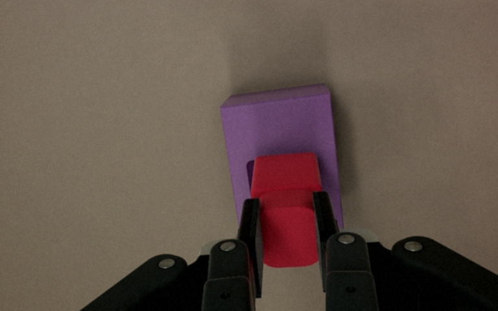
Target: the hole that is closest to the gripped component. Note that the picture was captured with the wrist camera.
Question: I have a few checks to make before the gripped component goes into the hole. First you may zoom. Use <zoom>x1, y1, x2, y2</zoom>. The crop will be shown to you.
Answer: <zoom>210, 110, 360, 260</zoom>
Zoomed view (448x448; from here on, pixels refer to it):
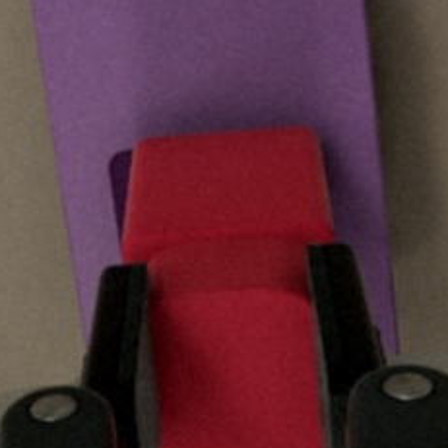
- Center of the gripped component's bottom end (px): [231, 216]
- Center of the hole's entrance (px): [209, 230]
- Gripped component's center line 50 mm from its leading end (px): [235, 365]
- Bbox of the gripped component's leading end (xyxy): [131, 123, 328, 303]
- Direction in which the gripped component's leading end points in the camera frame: [0.07, -0.35, 0.94]
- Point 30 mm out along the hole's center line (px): [205, 293]
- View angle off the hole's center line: 19°
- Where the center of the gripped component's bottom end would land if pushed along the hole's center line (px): [231, 209]
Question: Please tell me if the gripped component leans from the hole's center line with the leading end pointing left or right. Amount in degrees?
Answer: Left, 1°
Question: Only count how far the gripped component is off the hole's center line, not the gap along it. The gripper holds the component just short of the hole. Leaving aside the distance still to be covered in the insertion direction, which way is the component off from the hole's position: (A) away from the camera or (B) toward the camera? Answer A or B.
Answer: B
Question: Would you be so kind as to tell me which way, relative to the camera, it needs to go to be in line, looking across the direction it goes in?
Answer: Away from the camera
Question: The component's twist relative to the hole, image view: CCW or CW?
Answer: CW
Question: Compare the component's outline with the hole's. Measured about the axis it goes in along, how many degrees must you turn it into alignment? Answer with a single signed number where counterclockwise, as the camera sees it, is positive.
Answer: +2 degrees
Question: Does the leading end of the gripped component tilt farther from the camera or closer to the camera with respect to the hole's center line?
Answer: Closer
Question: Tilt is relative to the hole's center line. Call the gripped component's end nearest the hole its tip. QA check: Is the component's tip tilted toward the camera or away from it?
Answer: The tip is tilted 6° toward the camera.
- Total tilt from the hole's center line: 6°
